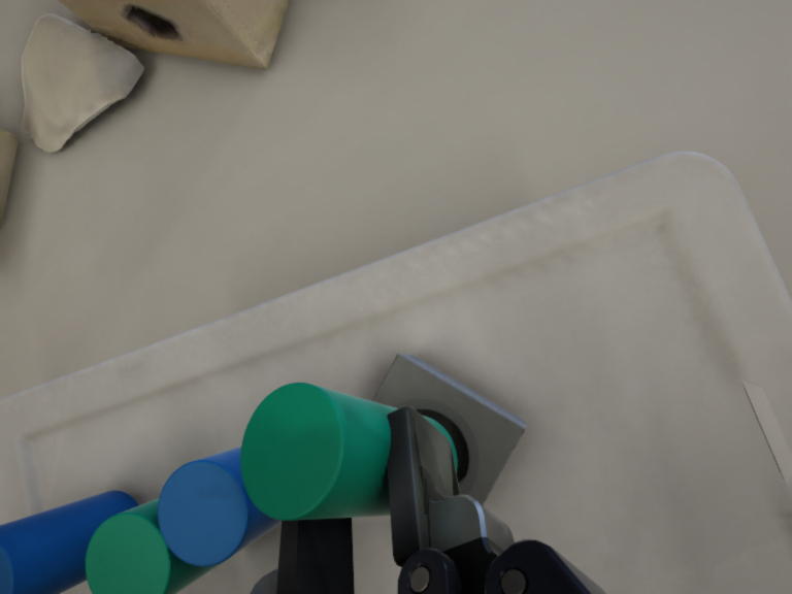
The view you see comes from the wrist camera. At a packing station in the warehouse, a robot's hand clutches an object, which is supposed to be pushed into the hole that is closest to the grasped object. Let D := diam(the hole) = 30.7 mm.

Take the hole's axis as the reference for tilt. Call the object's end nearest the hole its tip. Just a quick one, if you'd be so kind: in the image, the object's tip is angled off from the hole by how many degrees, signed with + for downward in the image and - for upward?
+11.2°
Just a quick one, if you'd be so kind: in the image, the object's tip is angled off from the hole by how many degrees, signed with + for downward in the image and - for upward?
+11.2°
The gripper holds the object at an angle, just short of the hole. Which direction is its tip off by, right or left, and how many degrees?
Right, 17.0 degrees
